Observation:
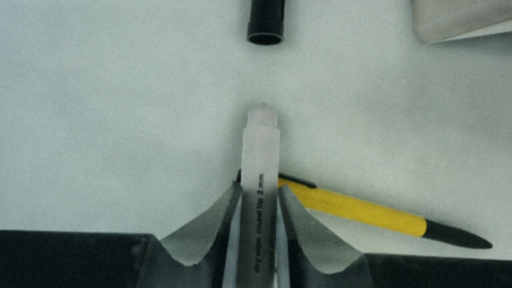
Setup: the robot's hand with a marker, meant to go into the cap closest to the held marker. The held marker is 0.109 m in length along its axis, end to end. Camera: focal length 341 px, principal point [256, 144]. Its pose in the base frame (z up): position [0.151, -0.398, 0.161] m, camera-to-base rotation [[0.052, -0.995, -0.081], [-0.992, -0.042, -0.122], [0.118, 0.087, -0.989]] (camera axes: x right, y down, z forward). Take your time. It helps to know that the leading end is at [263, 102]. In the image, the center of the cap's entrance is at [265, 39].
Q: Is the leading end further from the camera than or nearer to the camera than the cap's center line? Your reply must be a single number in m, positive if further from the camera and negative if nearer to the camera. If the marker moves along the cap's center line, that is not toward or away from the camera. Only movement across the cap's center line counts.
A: 0.0046
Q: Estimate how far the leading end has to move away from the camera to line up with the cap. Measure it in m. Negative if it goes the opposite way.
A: -0.0046
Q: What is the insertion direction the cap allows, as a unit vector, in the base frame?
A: [0.99, 0.00, -0.11]
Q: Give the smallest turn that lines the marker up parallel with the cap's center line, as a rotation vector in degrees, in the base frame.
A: [0, -13, 2]
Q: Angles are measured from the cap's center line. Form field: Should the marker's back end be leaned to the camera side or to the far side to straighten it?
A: The back end should be leaned 13.1° to the far side.
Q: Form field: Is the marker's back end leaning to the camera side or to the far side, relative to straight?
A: The back end leans 13.1° to the camera side.
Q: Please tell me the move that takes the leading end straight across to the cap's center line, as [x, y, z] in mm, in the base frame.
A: [0.5, 1.1, 4.5]
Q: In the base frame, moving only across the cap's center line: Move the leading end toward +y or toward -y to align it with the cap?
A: +y
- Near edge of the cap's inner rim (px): [265, 34]
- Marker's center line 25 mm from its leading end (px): [261, 157]
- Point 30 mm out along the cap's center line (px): [262, 108]
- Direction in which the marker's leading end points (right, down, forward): [0.05, -0.97, 0.25]
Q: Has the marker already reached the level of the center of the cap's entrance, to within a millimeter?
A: No
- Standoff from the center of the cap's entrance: 0.0267 m
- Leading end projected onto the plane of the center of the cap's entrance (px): [266, 43]
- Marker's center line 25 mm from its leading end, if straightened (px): [261, 158]
